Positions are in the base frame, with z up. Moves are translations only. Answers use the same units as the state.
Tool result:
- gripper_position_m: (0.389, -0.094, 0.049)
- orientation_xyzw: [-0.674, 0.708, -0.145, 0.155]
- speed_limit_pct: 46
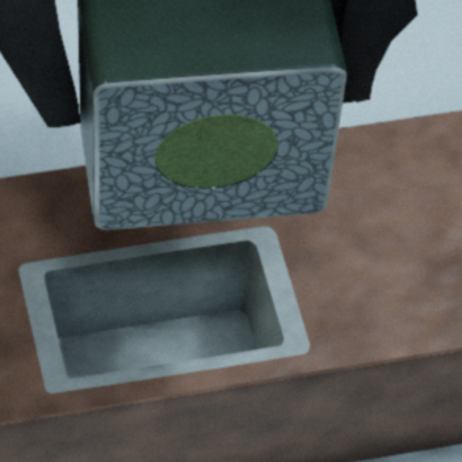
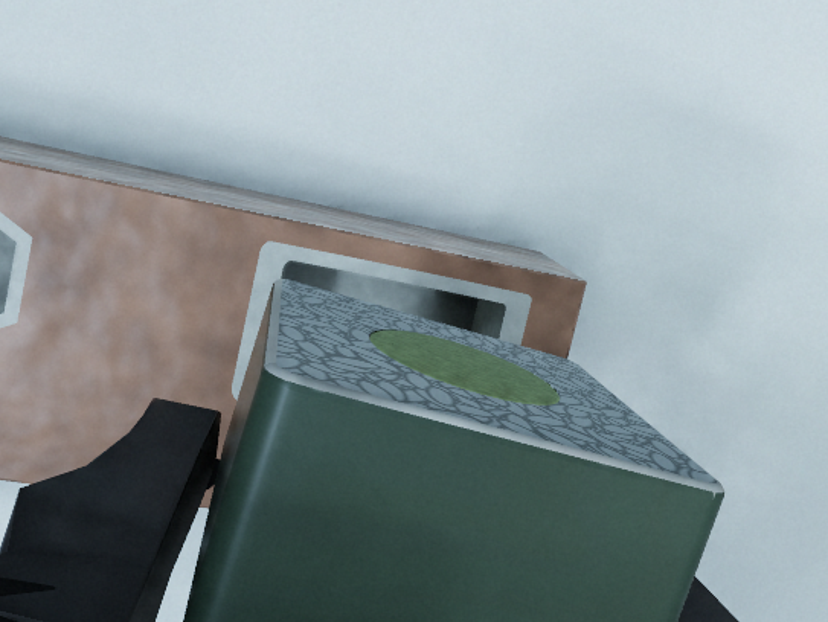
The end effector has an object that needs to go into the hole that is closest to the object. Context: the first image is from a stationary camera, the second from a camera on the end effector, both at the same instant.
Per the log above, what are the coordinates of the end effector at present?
(0.389, -0.094, 0.049)
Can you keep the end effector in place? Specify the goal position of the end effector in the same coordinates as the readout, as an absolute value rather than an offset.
(0.389, -0.094, 0.049)
